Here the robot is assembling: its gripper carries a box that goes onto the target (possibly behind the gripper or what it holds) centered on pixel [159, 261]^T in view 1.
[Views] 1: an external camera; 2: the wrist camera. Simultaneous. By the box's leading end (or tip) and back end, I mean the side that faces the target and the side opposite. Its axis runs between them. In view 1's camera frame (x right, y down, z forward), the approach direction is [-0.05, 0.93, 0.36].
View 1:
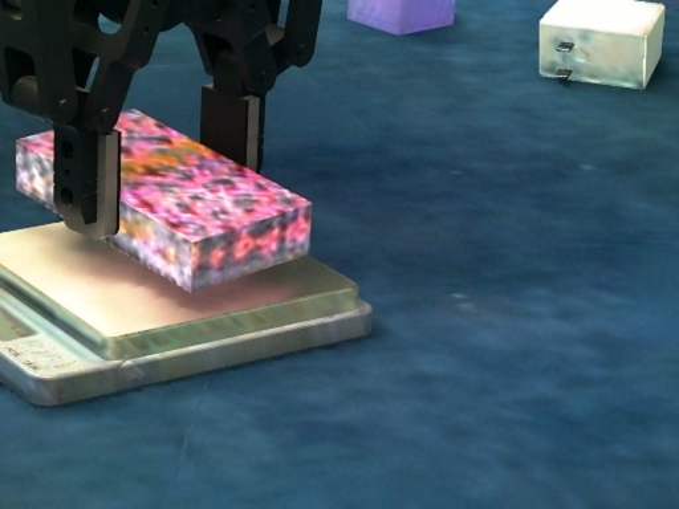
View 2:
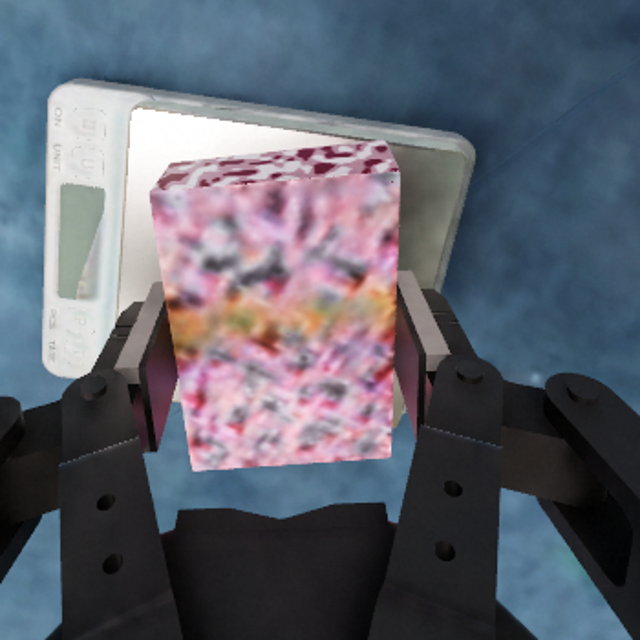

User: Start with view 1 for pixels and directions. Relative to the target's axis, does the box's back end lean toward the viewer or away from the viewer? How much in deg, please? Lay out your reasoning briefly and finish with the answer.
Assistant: If it were straight, the box would be seen about 70° from end-on
It's seen about 65° from end-on
Its back end leans 70 - 65 = 5° toward the viewer, so its leading end points away from the viewer
Final answer: 5° toward
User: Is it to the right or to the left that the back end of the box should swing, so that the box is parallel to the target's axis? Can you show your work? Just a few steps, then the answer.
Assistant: Leading end at [158, 221]
10 mm back along its center line: [161, 194]
If it were straight, that would be at [158, 193]
The difference has a component of 2.5 px to the right
At about 2.94 px/mm, that's 2.5 / 2.94 = 0.9 mm
Its back end leans asin(0.9 / 10) = 5° that way, so its leading end points to the left
Final answer: Left
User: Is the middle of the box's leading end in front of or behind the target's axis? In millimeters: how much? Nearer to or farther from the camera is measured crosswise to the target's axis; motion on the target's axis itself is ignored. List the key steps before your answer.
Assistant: View 1: leading end at [158, 221], target at [159, 261]
View 2: leading end at [283, 295], target at [276, 283]
Let g be the gap along the axis, d the offset away from view 1's camera, and s the offset to the right in view 1
s ≈ -0.8 mm
In view 1 it looks 13.9 mm out along the axis: 0.93 g + 0.36 d = 13.9
In view 2 it looks 3.3 mm out along the axis: 0.52 g - 0.67 d + 0.53 s = 3.3
Solving: g = 13.1 mm, d = 4.6 mm
Final answer: 4.6 mm behind
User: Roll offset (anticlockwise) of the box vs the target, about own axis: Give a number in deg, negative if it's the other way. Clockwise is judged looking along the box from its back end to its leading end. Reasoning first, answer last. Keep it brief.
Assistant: Across its leading end, its midline runs from [69, 171] to [252, 273]
Matched to the target, that would run from [91, 167] to [230, 279]
So it's rolled about 12° anticlockwise
Final answer: 12
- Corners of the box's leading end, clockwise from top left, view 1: [7, 187], [128, 156], [311, 255], [191, 293]
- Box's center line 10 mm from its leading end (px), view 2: [284, 319]
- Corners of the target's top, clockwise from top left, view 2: [127, 102], [472, 152], [399, 432], [108, 395]
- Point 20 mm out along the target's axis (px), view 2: [275, 322]
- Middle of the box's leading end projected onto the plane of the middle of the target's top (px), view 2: [284, 271]
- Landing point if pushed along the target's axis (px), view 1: [157, 256]
